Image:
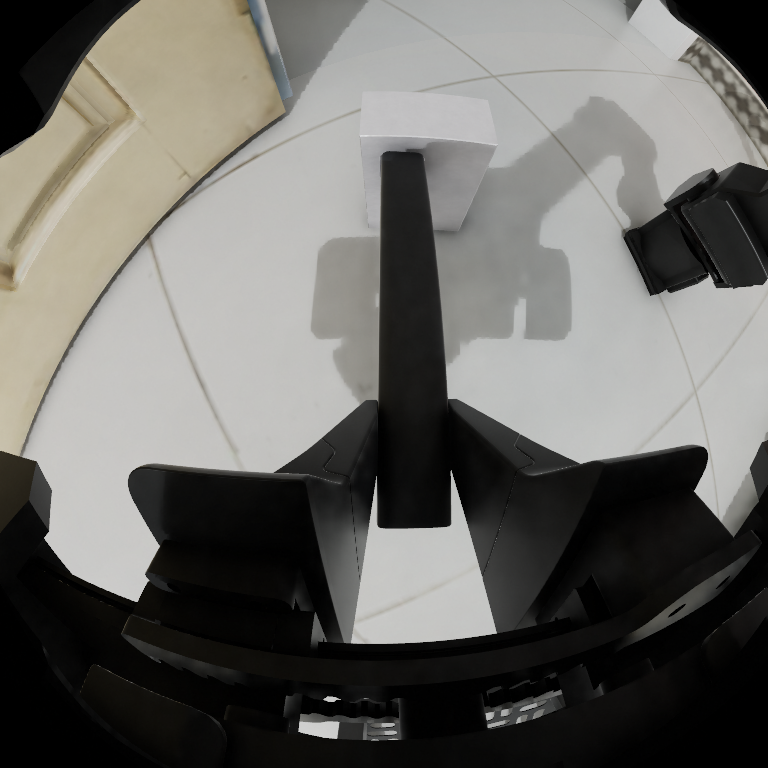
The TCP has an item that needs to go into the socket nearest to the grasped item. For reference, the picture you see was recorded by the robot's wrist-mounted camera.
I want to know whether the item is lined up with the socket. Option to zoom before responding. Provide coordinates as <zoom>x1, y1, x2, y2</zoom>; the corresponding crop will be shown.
<zoom>280, 60, 530, 310</zoom>
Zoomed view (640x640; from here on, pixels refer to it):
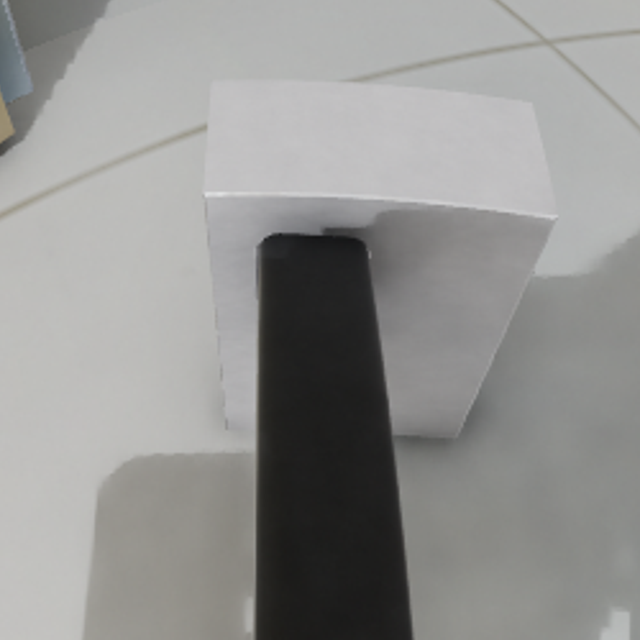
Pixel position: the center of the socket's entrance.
[310, 275]
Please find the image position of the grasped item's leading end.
[311, 275]
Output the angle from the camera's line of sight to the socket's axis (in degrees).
51°
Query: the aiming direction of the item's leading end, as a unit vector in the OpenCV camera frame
[0.00, -0.95, 0.32]
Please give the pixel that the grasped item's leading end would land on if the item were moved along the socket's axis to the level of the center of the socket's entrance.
[311, 259]
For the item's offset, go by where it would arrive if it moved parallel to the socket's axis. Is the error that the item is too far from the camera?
No
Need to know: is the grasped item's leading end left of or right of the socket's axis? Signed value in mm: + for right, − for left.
0.2
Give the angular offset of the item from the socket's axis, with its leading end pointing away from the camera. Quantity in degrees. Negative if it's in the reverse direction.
17
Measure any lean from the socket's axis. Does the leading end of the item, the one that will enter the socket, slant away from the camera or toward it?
away
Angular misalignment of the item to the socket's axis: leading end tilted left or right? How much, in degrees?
Left, 1°
